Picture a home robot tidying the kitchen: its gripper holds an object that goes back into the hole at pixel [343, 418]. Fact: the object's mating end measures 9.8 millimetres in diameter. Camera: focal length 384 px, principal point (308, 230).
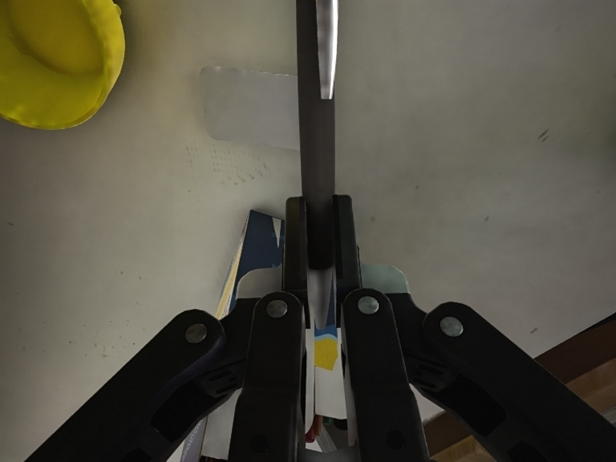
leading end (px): (321, 328)
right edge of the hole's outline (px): (354, 419)
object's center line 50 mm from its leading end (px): (317, 191)
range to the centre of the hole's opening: 23.3 cm
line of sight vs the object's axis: 58°
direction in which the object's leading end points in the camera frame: [0.03, 0.95, 0.30]
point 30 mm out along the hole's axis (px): (346, 391)
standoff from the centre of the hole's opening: 97.1 mm
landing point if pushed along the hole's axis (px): (319, 437)
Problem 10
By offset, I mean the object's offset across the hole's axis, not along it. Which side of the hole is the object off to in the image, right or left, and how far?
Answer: Left, 11.9 mm
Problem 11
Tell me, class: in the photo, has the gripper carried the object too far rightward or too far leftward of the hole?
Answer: It has carried it too far leftward.
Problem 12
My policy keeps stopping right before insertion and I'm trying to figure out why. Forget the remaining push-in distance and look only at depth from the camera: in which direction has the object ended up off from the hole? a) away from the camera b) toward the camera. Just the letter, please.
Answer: b
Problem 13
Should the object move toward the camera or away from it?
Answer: away
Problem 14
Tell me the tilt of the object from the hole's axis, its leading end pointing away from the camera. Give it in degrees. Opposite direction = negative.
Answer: -23
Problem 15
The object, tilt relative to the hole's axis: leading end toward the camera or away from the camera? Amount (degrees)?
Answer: toward, 23°
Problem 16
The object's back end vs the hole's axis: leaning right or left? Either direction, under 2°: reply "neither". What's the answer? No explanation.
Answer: left
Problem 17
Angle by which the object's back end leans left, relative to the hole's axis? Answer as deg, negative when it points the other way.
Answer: 4
